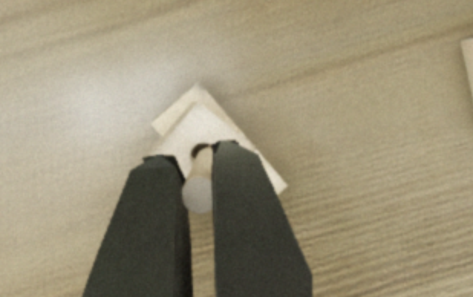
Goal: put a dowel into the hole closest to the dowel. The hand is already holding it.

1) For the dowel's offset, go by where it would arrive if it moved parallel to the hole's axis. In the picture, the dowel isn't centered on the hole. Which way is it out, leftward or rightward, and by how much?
Rightward, 2 mm
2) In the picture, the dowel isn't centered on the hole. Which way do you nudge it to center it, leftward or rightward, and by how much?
Leftward, 2 mm
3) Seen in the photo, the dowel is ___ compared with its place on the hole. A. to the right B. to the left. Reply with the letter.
A
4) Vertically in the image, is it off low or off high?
Low
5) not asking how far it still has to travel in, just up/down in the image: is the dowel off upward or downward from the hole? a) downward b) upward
a
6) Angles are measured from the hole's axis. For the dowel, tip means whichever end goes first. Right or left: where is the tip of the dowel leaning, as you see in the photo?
right
